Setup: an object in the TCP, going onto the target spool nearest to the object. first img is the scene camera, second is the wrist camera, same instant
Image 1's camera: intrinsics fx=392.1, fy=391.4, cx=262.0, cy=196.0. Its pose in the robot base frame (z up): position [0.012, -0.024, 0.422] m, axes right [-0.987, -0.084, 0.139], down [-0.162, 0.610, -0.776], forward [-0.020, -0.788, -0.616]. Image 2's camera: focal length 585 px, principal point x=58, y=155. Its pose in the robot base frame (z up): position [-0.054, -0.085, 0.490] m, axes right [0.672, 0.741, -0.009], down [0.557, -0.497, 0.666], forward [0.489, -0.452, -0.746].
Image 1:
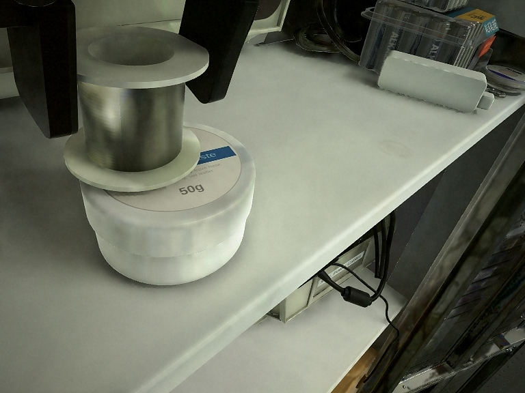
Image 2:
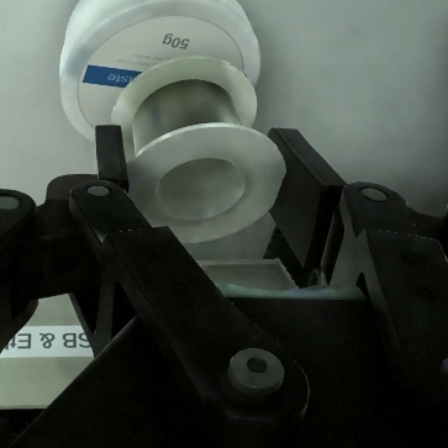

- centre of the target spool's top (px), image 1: x=172, y=162
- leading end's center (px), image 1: x=135, y=149
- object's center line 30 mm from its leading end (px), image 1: x=130, y=59
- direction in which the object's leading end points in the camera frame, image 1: [-0.15, 0.78, 0.61]
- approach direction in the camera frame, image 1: [-0.14, 0.78, 0.62]
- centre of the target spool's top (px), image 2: x=158, y=86
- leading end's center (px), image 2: x=181, y=116
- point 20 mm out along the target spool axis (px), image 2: x=167, y=129
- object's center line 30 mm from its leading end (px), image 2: x=197, y=186
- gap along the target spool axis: 0.002 m
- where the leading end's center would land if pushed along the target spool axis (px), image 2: x=180, y=112
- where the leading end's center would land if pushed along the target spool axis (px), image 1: x=136, y=155

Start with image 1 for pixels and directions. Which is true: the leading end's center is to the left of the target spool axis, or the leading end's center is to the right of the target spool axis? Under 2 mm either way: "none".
left

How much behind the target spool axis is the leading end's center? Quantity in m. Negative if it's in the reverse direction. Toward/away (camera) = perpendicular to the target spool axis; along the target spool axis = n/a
+0.004

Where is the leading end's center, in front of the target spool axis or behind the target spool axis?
behind

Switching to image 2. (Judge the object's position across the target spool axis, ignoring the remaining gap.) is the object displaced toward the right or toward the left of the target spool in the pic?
toward the right

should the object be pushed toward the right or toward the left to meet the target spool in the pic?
toward the left
